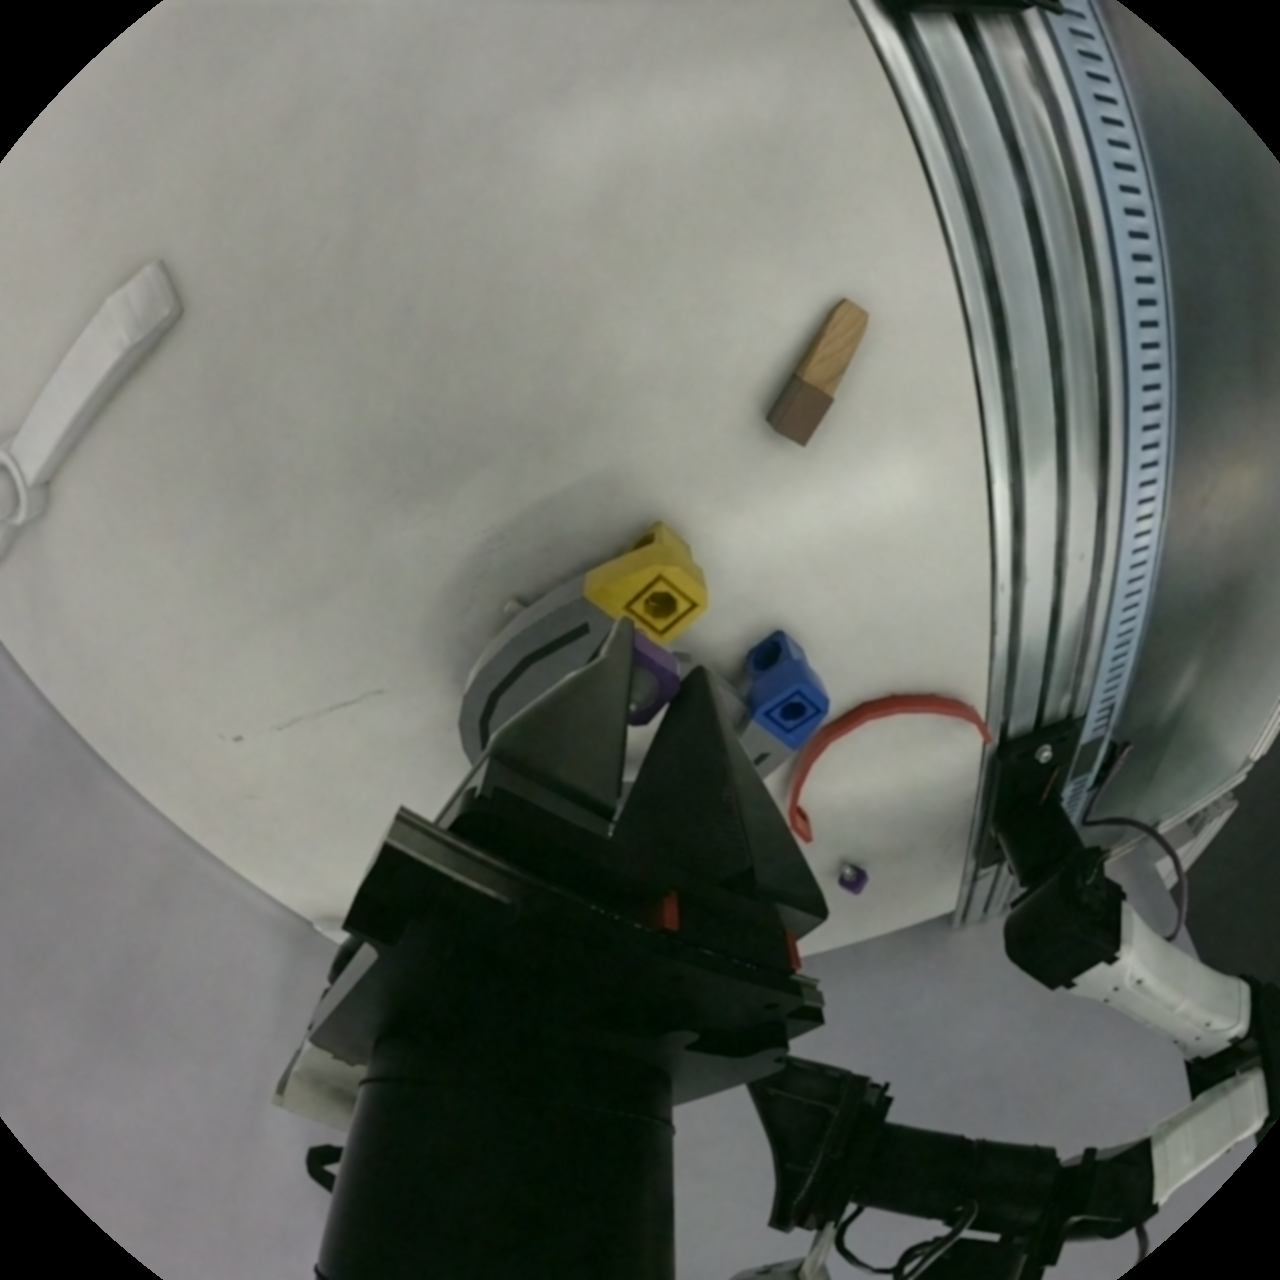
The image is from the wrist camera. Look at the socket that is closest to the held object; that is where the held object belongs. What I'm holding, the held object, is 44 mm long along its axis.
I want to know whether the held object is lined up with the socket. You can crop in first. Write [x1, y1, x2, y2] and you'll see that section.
[540, 570, 710, 740]
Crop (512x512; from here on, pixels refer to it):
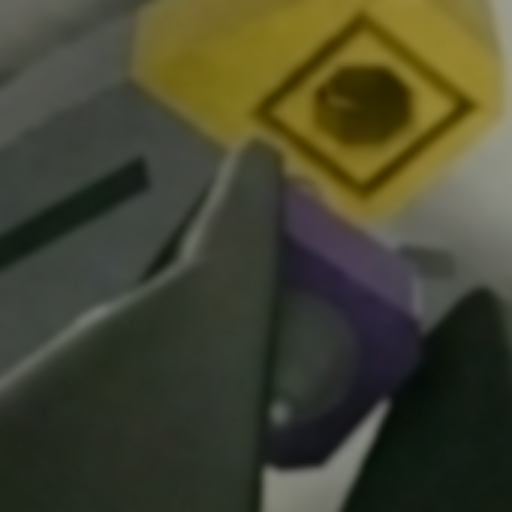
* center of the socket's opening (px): (362, 109)
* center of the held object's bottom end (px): (292, 193)
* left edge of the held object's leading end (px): (263, 194)
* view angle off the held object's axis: 26 degrees
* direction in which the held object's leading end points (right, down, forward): [0.03, -0.44, 0.90]
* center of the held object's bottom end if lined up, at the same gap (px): (372, 219)
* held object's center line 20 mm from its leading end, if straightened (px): (295, 316)

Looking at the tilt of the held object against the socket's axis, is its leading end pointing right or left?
right

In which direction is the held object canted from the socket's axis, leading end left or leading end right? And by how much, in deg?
2 degrees right

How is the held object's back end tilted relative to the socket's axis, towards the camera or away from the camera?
towards

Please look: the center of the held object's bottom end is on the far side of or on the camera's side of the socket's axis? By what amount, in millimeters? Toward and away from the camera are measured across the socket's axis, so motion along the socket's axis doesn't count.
4.2 mm to the camera's side

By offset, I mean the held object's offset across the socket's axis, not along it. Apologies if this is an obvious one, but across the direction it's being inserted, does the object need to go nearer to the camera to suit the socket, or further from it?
further

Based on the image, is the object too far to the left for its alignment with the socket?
Yes

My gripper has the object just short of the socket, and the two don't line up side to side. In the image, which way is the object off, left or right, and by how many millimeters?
Left, 8.5 mm
